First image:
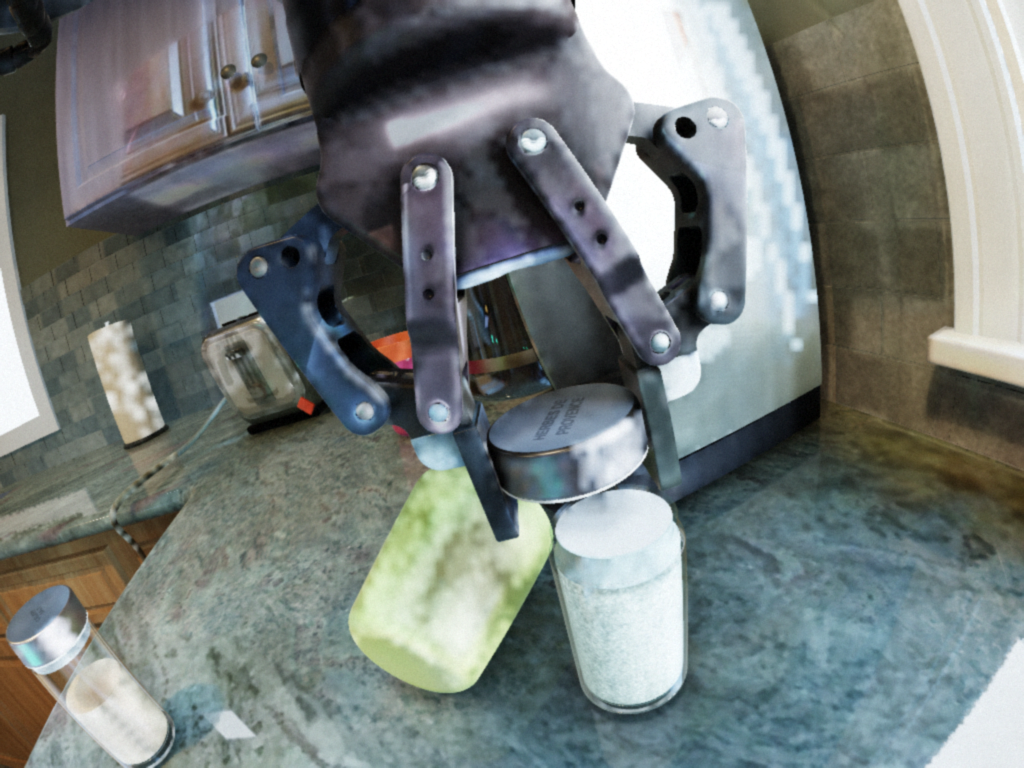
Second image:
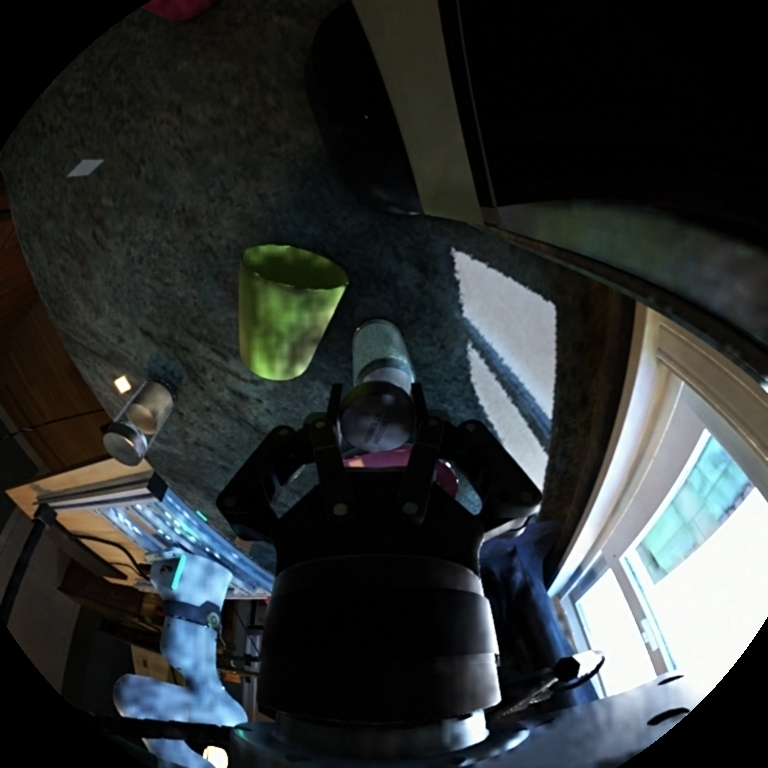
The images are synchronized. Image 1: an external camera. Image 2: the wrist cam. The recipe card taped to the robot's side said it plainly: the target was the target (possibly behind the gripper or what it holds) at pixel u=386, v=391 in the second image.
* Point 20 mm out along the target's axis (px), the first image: [603, 462]
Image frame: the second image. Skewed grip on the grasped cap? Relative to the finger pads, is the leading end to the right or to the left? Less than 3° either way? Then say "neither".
neither
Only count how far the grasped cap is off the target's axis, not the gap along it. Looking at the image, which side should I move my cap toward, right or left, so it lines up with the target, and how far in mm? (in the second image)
Right, 8.2 mm
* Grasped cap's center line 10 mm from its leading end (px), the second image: [377, 421]
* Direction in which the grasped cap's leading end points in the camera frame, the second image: [-0.04, -0.55, 0.83]
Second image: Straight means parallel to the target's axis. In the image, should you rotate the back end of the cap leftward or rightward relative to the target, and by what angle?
Rightward, 3.2°
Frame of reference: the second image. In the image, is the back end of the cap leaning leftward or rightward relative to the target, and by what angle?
Leftward, 3.2°
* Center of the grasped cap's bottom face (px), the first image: [572, 458]
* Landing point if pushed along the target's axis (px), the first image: [585, 520]
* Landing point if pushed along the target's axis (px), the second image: [374, 390]
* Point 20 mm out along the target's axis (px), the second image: [390, 410]
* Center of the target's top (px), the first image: [612, 518]
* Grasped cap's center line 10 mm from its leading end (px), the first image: [564, 428]
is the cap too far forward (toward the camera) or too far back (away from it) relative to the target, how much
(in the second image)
too far forward, 2.8 mm
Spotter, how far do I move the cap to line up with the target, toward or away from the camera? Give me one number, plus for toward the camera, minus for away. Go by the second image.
-2.8 mm
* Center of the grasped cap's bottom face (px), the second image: [376, 410]
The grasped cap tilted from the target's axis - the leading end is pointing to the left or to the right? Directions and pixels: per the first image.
Right
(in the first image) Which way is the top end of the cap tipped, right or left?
It's tipped left.
